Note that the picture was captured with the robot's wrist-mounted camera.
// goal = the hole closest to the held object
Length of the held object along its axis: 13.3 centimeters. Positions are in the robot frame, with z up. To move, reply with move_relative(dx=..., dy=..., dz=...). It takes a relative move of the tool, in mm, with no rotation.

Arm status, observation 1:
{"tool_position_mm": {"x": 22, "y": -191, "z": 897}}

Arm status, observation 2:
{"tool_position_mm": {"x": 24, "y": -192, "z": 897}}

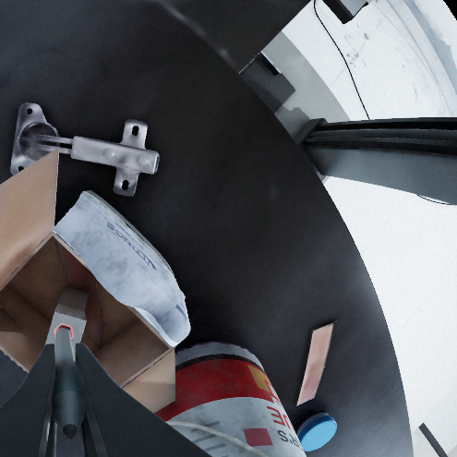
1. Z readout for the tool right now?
897
